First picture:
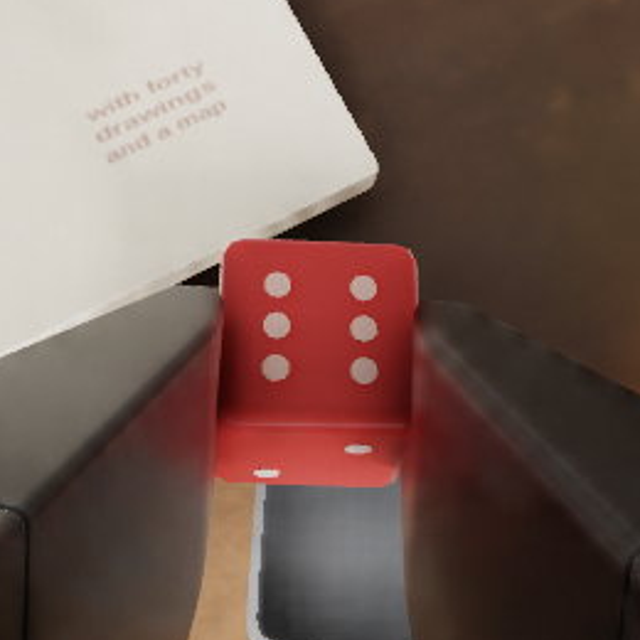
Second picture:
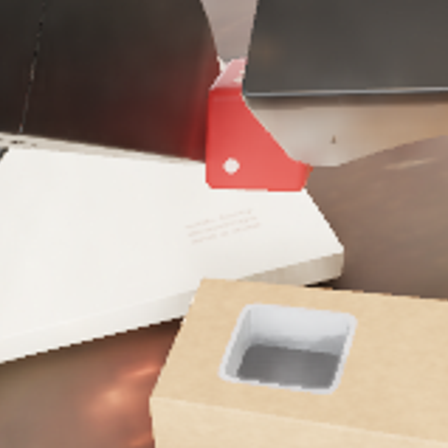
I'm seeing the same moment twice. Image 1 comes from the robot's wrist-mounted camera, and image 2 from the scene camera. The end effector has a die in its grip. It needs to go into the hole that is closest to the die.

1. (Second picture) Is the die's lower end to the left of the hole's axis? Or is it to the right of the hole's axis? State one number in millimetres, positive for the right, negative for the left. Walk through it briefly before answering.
Leading end at (262, 173), hole at (287, 346)
Gap along the axis ≈ 24.8 mm
Pushed straight in, it lands at (260, 304)
Its miss has a component of 28.6 px to the left
Scale that way ≈ 6.42 px/mm
Offset = 28.6 / 6.42 = 4.5 mm
Answer: -4.5

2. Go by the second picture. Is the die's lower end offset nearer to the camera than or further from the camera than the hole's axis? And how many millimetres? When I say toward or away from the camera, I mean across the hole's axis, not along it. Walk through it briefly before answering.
Leading end at (262, 173), hole at (287, 346)
Gap along the axis ≈ 24.8 mm
Pushed straight in, it lands at (260, 304)
Its miss has a component of 42.9 px further from the camera
Scale that way ≈ 4.21 px/mm
Offset = 42.9 / 4.21 = 10.2 mm
Answer: 10.2 mm further

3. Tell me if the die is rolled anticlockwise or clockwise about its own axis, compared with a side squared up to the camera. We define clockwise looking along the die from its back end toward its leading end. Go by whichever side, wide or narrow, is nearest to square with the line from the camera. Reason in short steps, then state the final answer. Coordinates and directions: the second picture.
Across its leading end, its midline runs from (214, 172) to (312, 175)
Square to the camera, that would run from (212, 175) to (313, 171)
So it's rolled about 10° clockwise
Answer: clockwise

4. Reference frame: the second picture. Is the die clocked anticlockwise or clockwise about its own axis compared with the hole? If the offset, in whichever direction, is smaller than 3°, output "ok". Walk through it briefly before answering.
Across its leading end, its midline runs from (214, 172) to (312, 175)
Matched to the hole, that would run from (214, 171) to (312, 176)
So it's rolled about 2° anticlockwise
Answer: ok

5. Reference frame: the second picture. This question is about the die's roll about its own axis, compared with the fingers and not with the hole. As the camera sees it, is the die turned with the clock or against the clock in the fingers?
against

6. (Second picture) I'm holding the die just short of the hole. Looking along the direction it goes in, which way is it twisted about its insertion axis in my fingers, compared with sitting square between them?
Counterclockwise

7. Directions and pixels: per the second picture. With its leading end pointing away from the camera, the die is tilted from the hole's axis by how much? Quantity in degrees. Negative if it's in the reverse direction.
-11

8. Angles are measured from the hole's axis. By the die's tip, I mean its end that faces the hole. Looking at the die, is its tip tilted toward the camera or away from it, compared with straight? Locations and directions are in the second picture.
toward
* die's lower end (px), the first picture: (305, 398)
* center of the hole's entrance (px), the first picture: (353, 548)
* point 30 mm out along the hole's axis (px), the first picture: (392, 522)
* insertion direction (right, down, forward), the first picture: [-0.06, 0.38, 0.92]
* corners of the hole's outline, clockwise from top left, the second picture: (248, 305), (353, 317), (331, 392), (221, 376)
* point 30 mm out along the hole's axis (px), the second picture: (295, 181)
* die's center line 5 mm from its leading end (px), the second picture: (264, 139)
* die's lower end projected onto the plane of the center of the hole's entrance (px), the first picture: (288, 440)

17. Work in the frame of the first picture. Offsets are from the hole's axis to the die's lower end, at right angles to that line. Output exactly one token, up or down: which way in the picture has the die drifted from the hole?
up

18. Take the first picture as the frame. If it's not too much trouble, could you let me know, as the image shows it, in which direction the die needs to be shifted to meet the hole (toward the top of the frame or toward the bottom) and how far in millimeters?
Toward the bottom of the frame, 9.4 mm
